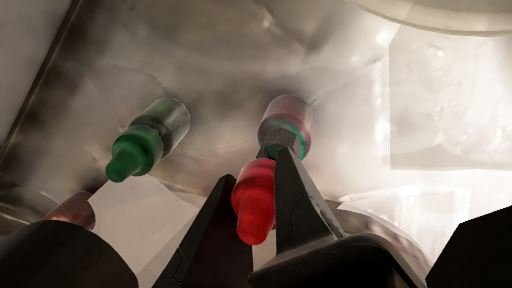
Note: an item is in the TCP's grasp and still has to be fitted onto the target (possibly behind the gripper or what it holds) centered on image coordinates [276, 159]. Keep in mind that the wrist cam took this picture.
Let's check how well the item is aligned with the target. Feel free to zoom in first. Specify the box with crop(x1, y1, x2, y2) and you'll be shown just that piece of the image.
crop(210, 130, 360, 280)
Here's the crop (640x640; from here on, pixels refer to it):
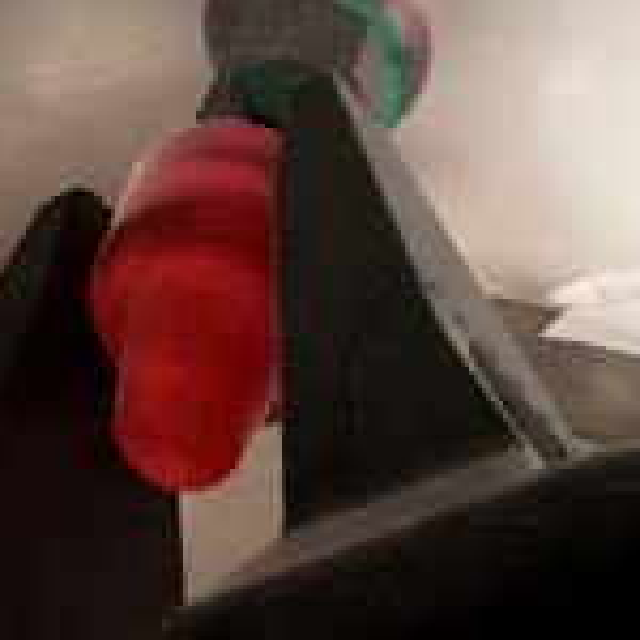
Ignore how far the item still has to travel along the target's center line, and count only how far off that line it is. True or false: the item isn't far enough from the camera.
False
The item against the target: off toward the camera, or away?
away
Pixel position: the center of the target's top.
[285, 125]
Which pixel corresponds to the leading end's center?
[245, 228]
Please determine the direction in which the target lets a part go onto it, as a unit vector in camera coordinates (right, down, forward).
[0.20, -0.39, 0.90]
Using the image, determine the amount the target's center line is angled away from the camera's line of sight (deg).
27
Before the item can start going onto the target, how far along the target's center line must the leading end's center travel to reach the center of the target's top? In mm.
17.3 mm
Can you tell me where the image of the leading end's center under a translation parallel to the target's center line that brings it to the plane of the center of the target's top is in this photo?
[278, 142]
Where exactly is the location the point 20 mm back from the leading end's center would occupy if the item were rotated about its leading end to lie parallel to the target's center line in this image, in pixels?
[199, 348]
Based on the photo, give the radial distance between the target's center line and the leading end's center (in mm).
2.0
